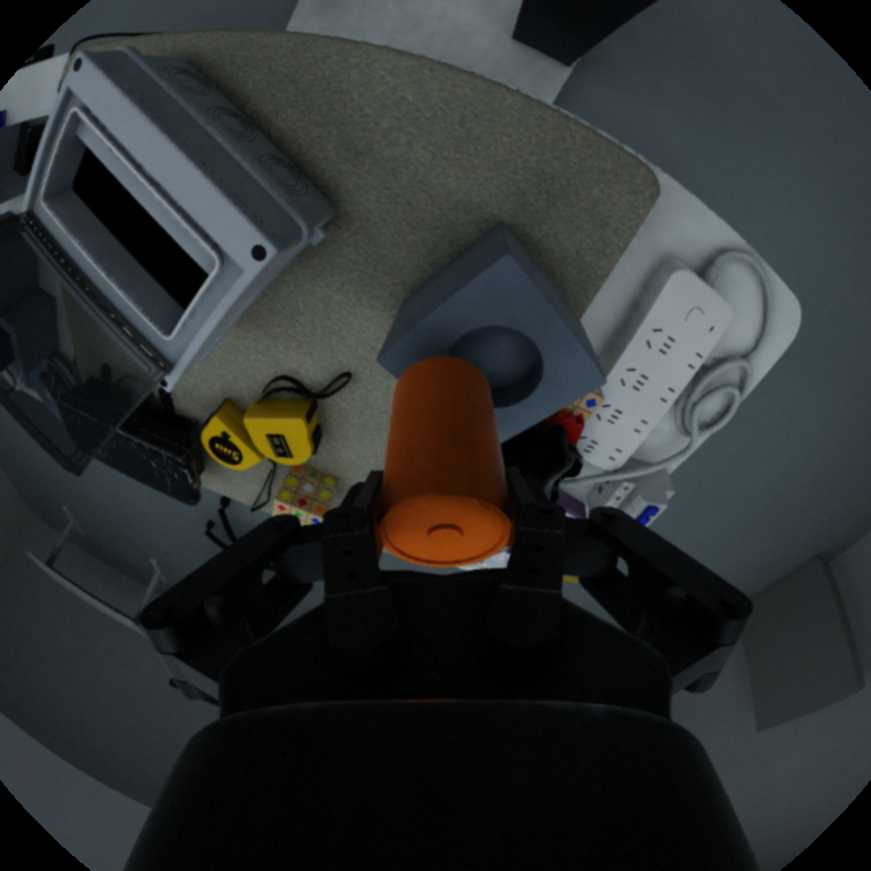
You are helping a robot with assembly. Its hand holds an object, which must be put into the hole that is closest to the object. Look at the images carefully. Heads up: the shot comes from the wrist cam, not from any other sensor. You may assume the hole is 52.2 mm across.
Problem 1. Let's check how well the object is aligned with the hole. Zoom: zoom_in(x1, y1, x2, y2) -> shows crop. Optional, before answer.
zoom_in(290, 220, 600, 530)
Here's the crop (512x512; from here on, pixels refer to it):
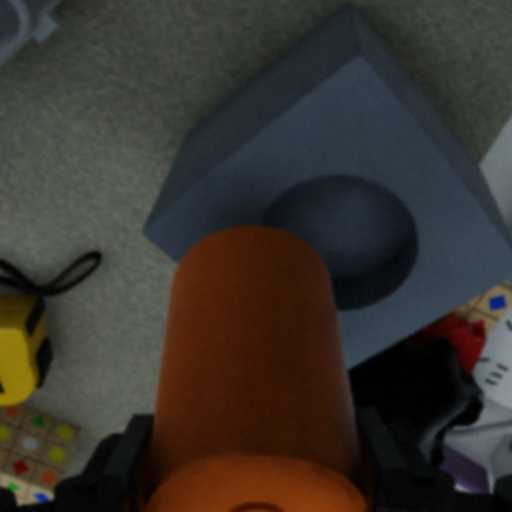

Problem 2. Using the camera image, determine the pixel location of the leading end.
(251, 292)

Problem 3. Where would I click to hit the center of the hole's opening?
(337, 247)

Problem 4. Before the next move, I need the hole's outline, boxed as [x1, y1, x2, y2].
[256, 176, 418, 310]

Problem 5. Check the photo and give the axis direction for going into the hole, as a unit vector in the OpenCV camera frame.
[0.11, -0.68, 0.73]

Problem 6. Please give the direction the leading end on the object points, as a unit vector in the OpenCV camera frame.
[0.00, -0.68, 0.73]

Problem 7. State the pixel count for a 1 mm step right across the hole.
3.1

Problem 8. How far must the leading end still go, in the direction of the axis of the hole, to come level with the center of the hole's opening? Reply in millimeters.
20.4 mm

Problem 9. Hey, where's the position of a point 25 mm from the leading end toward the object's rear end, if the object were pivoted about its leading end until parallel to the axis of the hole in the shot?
(242, 348)

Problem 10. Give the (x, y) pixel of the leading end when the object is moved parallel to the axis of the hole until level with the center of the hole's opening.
(257, 255)

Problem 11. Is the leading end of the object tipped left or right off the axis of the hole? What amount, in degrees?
6° left

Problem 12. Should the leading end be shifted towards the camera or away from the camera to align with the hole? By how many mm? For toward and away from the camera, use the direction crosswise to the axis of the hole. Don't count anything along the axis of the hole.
5.1 mm towards

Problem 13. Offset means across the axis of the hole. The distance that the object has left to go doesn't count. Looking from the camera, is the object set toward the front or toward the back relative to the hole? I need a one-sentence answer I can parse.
It is set toward the back.

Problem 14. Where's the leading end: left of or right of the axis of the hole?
Left

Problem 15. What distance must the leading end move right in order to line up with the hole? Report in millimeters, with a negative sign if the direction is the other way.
25.9
